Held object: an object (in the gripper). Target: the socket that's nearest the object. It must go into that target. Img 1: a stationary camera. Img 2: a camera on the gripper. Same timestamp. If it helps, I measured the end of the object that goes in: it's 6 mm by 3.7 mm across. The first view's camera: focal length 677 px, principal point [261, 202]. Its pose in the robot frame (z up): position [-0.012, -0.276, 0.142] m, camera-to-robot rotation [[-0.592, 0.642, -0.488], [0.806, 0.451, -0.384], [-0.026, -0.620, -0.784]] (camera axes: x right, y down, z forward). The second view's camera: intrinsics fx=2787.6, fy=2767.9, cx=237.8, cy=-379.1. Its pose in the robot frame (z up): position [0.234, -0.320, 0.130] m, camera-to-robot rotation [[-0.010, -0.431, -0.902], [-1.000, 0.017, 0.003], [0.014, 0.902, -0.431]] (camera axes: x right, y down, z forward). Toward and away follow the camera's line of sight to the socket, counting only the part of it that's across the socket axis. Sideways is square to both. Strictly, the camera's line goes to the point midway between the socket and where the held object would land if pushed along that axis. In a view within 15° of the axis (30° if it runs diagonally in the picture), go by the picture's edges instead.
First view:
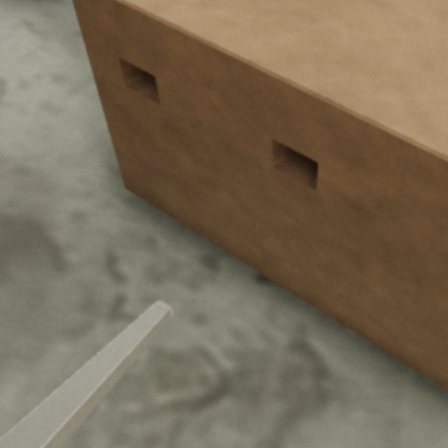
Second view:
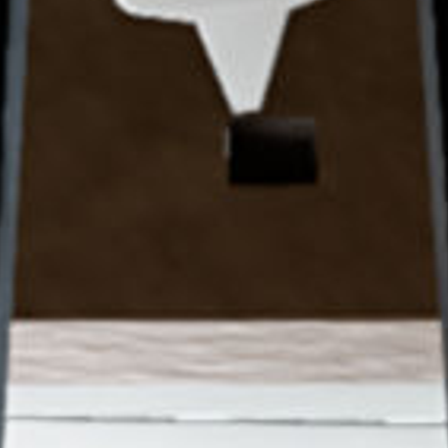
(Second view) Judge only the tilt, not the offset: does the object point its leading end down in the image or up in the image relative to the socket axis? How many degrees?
5° up

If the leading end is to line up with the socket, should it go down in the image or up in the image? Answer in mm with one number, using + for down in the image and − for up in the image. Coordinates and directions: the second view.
-4.8

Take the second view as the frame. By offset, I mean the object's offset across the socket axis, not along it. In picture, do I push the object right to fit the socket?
Yes
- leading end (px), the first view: [167, 307]
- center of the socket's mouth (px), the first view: [294, 164]
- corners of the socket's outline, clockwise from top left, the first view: [272, 138], [318, 162], [316, 190], [272, 166]
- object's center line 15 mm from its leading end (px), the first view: [95, 380]
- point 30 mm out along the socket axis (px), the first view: [188, 276]
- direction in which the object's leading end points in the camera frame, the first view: [0.59, -0.59, 0.56]
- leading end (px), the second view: [245, 101]
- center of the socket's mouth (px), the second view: [272, 150]
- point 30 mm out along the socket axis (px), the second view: [276, 77]
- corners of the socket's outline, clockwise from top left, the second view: [228, 117], [316, 117], [317, 184], [228, 184]
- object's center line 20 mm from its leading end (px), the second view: [242, 61]
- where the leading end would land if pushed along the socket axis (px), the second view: [244, 192]
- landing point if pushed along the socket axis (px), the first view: [310, 155]
